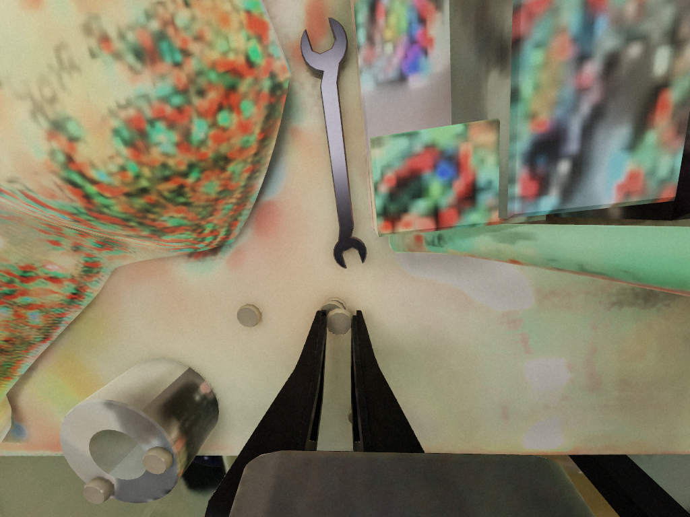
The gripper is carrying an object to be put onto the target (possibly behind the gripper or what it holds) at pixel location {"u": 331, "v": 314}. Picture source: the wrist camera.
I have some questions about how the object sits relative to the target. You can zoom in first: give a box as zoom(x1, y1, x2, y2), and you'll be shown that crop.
zoom(300, 260, 400, 360)
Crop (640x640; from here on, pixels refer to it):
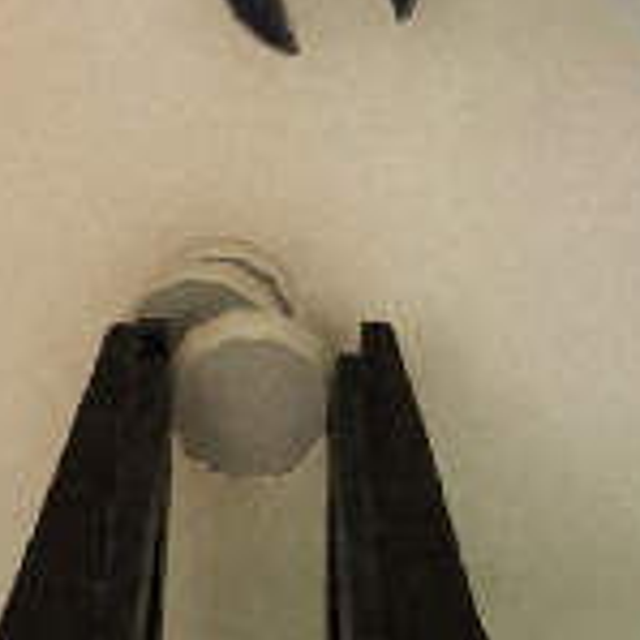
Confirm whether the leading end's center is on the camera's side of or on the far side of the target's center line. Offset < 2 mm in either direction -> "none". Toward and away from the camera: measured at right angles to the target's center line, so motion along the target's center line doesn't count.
none
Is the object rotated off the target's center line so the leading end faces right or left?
left
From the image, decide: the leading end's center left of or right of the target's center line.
right
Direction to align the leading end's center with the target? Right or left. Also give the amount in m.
0.0056 m left
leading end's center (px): (251, 384)
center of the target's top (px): (199, 350)
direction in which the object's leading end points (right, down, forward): [-0.01, -0.22, 0.98]
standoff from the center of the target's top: 0.0030 m
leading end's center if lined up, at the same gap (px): (194, 364)
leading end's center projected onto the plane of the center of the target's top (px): (254, 369)
